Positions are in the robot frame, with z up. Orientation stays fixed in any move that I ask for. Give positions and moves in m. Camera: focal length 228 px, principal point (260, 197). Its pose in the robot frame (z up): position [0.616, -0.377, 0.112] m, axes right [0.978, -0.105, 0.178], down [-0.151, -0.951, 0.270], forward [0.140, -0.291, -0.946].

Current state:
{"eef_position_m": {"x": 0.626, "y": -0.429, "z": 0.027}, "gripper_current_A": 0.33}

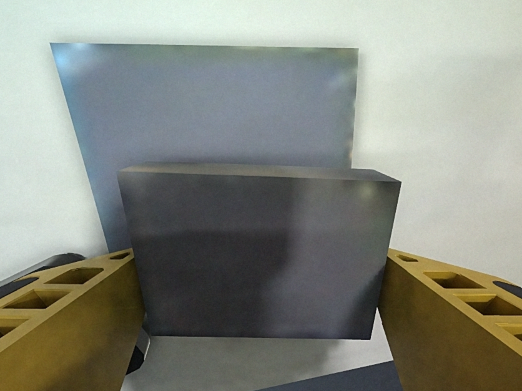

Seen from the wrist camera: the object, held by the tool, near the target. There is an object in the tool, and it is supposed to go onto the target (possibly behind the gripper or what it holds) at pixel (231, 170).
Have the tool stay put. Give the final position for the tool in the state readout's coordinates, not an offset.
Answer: {"x": 0.626, "y": -0.429, "z": 0.027}
